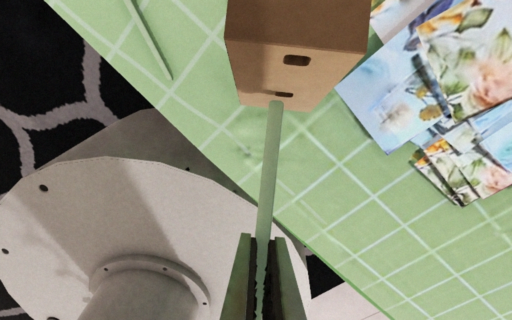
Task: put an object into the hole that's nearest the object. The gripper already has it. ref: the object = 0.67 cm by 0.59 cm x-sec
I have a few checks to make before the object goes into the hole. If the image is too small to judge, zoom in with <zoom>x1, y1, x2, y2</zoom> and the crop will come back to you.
<zoom>230, 80, 350, 200</zoom>
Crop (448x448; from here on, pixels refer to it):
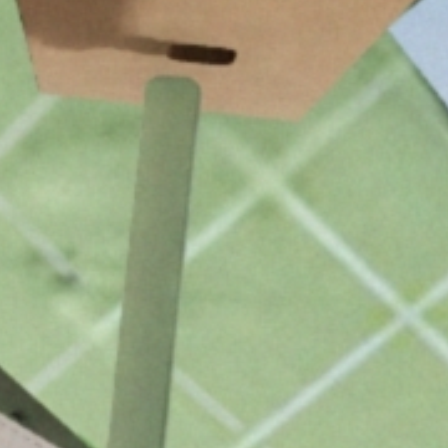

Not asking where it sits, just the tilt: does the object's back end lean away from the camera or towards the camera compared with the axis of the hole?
towards

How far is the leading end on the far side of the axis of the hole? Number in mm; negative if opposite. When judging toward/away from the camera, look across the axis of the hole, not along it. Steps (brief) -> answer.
Leading end at (174, 84), hole at (201, 54)
Gap along the axis ≈ 4.4 mm
Pushed straight in, it lands at (178, 48)
Its miss has a component of 4.0 px towards the camera
Scale that way ≈ 2.4 px/mm
Offset = 4.0 / 2.4 = 1.7 mm
=> -1.7

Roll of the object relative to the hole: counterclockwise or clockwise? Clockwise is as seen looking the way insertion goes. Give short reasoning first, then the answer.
Across its leading end, its midline runs from (147, 83) to (201, 85)
Matched to the hole, that would run from (147, 81) to (201, 87)
So it's rolled about 9° counterclockwise
=> counterclockwise

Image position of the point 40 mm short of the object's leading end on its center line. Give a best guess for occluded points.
(140, 409)

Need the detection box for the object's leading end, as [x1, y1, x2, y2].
[145, 72, 202, 96]

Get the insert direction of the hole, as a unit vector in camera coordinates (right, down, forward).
[0.11, -0.99, 0.03]
